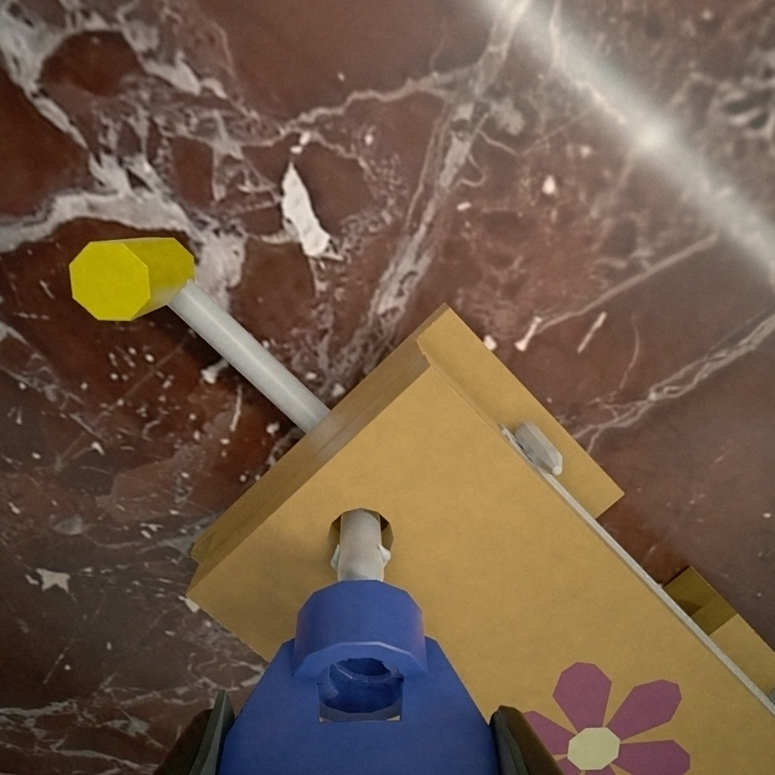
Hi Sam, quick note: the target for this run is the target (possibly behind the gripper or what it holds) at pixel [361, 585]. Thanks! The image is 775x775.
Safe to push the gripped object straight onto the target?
No. Swing the gripped object's tail end 16° to the near side, pivoting on its leading end. Move the gripped object 3 mm to the far side. Then guide it straight on.
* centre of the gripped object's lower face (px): [360, 619]
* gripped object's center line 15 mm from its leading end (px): [359, 703]
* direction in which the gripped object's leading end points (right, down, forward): [-0.03, -0.52, 0.85]
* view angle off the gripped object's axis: 52°
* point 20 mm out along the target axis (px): [361, 655]
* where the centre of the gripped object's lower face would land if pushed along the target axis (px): [359, 573]
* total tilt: 16°
